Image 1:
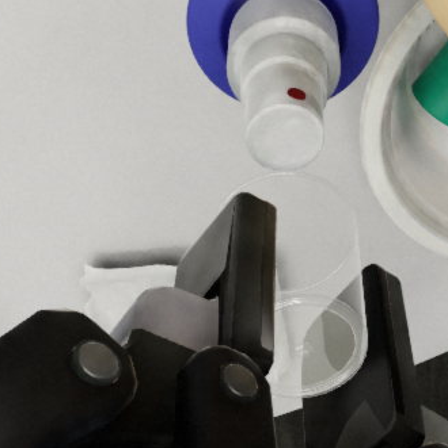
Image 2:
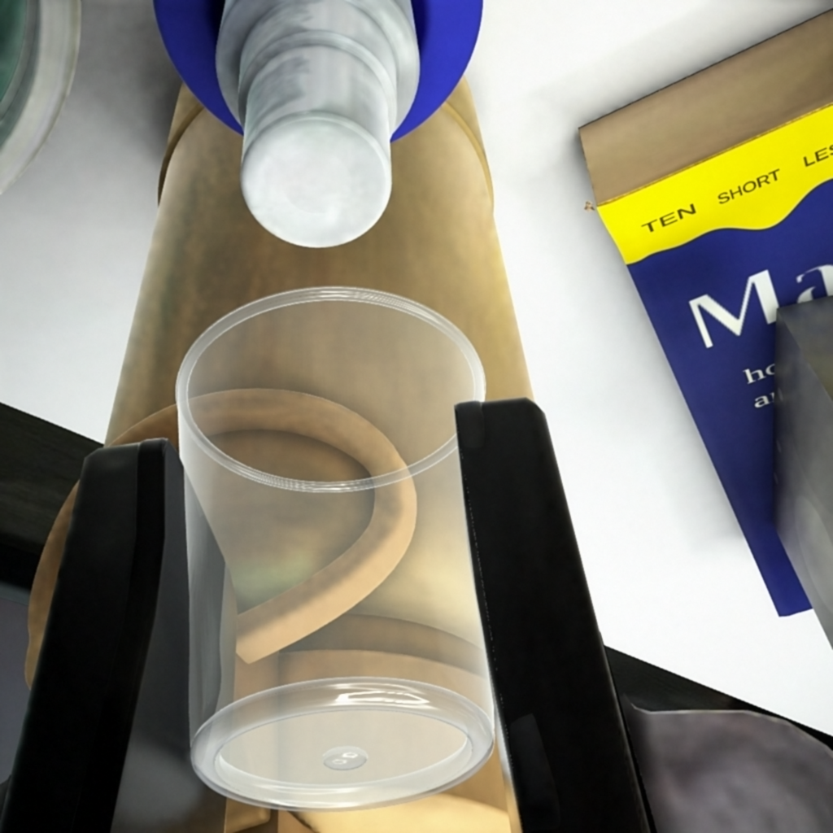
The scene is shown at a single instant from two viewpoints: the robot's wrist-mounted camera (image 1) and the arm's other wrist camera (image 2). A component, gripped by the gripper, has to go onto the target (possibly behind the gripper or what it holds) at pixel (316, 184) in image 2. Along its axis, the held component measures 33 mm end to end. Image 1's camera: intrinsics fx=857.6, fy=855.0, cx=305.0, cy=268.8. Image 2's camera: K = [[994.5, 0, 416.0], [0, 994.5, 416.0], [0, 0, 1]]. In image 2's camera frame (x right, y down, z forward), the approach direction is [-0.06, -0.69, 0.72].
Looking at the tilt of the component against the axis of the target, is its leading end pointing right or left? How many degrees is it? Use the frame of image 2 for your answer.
Left, 1°

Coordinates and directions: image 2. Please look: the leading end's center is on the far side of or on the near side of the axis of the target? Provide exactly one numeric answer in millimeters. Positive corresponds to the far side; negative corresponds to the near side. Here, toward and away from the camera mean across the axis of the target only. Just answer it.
+1.1

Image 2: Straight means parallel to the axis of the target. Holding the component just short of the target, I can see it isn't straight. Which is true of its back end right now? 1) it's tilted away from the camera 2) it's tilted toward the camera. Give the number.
1

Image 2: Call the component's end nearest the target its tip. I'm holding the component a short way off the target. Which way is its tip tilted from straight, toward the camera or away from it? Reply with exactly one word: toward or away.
toward
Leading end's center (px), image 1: (284, 234)
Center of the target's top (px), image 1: (284, 139)
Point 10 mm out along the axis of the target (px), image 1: (285, 166)
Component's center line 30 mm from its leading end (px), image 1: (299, 338)
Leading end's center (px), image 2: (332, 397)
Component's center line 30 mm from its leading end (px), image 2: (343, 718)
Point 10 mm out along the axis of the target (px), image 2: (315, 233)
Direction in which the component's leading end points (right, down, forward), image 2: [-0.08, -0.77, 0.63]
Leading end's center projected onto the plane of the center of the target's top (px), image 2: (331, 193)
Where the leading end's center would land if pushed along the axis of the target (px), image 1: (282, 132)

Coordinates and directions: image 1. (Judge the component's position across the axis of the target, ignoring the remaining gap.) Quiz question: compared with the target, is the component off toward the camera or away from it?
Toward it

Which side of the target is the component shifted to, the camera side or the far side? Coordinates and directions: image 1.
The camera side, 2.0 mm.

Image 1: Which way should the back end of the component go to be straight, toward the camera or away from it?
Away from the camera, by 6°.

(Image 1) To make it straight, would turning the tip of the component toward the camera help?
Yes
